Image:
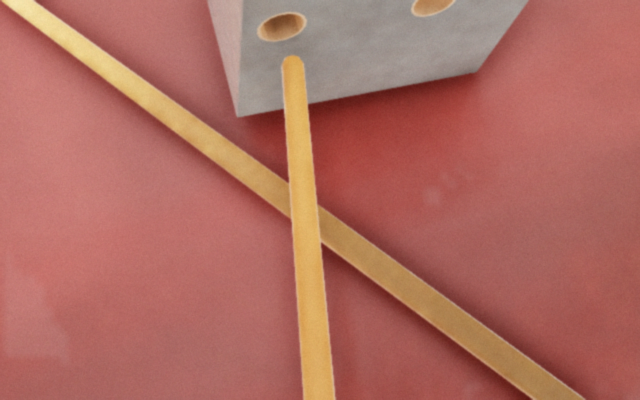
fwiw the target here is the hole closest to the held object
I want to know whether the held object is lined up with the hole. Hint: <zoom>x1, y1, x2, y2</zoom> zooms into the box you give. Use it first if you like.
<zoom>200, 0, 440, 240</zoom>
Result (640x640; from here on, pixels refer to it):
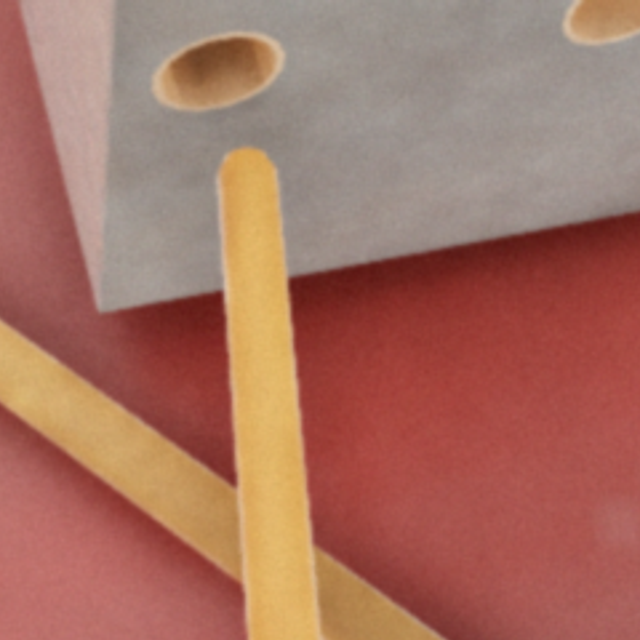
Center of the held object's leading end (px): (245, 158)
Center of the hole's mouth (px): (218, 72)
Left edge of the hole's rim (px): (159, 90)
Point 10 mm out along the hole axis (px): (254, 196)
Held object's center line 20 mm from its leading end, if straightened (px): (318, 410)
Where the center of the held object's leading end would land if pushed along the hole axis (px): (227, 95)
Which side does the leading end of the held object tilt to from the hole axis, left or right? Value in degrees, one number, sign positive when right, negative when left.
10
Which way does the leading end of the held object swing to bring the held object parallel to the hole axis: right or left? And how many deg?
10 degrees left
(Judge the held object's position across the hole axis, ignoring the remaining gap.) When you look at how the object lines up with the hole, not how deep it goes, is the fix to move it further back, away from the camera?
No
